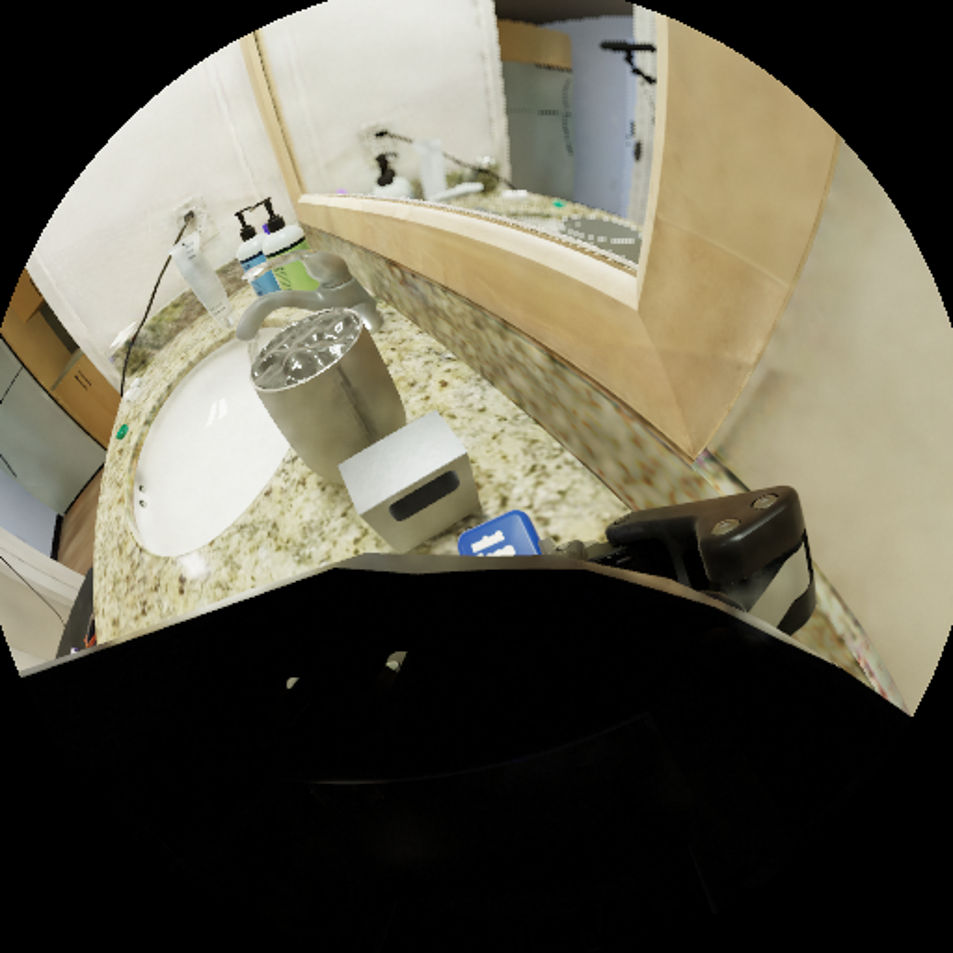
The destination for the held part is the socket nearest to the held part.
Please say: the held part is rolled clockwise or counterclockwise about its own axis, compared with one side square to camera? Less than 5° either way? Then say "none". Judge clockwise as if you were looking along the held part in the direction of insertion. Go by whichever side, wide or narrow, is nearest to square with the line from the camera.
counterclockwise

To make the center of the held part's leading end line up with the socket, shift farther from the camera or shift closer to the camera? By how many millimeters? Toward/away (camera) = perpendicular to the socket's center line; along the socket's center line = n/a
farther, 8.9 mm

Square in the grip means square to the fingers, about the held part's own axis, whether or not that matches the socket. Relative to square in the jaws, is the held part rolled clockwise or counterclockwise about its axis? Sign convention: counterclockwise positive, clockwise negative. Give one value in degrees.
+2

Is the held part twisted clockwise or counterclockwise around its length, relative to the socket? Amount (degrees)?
counterclockwise, 13°

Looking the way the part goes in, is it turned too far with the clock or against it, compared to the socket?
Against it

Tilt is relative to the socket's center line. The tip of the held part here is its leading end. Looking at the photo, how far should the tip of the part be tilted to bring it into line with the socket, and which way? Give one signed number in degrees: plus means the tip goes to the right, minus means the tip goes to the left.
-14°

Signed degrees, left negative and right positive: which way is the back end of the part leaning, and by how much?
-14°

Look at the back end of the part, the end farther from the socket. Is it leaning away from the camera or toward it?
Toward it

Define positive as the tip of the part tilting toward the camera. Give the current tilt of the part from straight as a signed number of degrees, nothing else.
-3

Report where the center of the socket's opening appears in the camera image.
(425, 496)

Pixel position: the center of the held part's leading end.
(491, 524)

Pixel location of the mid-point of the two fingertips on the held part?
(511, 577)

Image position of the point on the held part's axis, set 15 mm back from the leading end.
(501, 552)

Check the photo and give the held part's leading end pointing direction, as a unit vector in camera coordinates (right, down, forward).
[-0.29, -0.78, 0.55]

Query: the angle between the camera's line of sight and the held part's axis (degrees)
65°

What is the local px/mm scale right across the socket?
1.8

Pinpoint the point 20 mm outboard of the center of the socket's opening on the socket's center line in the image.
(442, 524)

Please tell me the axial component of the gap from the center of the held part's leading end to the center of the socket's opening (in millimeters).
38.1 mm

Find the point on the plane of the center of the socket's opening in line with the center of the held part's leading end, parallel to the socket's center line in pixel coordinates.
(452, 468)
